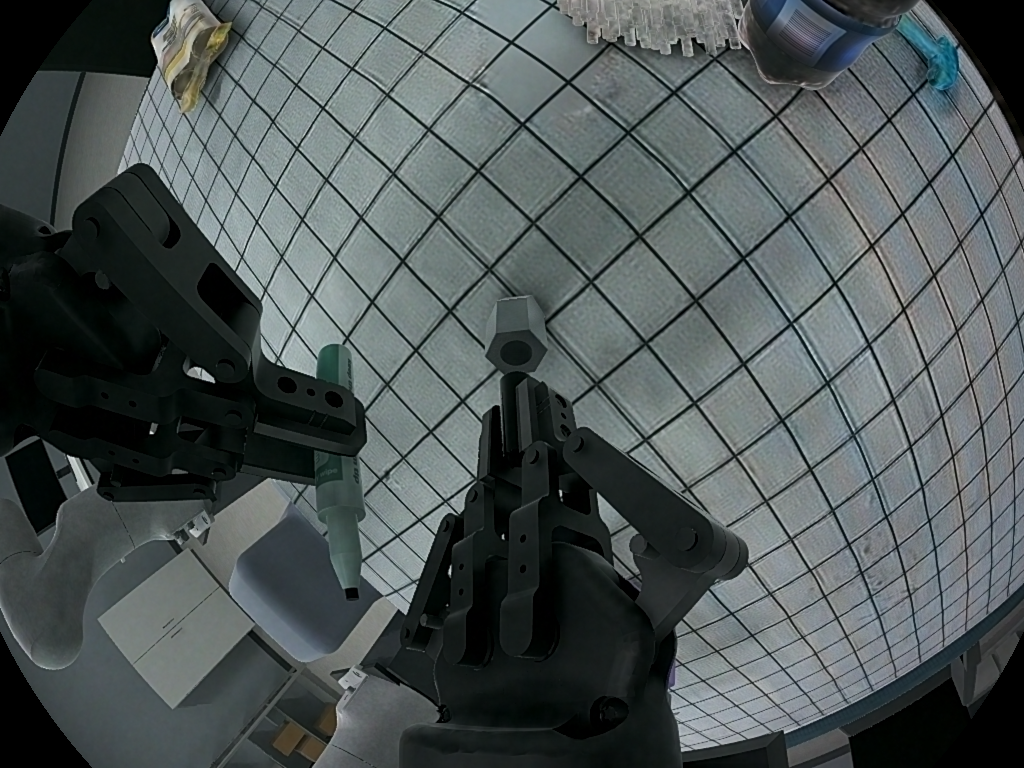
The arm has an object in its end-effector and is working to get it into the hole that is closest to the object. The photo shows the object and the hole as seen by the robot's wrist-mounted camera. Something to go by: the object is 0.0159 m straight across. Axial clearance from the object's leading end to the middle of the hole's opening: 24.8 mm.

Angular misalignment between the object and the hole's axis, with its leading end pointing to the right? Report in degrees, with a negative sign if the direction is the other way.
-1

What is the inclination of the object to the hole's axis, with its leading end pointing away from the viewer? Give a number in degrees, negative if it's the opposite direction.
-1

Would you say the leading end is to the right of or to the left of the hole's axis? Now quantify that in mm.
0.5 mm left

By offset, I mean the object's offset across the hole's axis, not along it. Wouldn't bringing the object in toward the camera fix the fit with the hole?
No

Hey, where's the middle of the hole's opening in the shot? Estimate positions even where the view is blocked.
(516,353)

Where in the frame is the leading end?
(516,383)

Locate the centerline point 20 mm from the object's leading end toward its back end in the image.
(518,416)

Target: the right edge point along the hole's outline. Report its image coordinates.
(532,352)

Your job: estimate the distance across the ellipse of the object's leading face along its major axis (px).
35

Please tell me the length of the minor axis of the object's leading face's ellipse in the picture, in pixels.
25

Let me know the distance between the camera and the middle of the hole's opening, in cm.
19.9 cm

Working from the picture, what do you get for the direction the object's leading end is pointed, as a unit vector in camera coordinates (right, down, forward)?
[-0.04, -0.69, 0.72]

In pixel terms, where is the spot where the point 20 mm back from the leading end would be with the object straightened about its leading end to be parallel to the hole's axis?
(517,416)

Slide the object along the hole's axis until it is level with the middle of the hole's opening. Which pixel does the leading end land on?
(515,349)

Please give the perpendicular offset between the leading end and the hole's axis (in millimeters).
2.4
